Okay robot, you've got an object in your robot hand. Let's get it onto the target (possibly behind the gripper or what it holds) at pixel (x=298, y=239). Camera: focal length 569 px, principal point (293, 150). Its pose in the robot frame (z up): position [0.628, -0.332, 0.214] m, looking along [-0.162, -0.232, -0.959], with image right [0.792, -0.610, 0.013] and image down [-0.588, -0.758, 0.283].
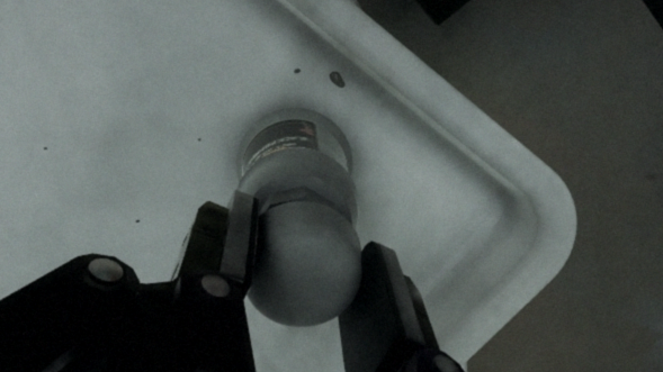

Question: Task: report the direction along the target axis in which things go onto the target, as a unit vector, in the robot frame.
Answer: [0.00, 0.00, -1.00]
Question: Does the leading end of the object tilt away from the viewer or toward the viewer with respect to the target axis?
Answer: Toward
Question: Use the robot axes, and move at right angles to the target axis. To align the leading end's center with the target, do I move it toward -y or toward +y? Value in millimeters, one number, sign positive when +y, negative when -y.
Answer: +0.4
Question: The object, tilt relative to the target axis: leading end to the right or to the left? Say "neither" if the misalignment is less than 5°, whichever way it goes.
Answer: neither
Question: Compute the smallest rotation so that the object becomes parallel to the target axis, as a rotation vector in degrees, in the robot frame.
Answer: [-4, 1, 0]
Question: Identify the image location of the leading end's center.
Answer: (300, 256)
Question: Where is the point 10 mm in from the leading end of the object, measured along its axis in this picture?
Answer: (302, 278)
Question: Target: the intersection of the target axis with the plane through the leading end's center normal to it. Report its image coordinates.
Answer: (298, 255)
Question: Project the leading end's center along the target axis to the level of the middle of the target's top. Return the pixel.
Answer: (299, 240)
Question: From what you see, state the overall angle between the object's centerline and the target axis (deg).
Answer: 4°
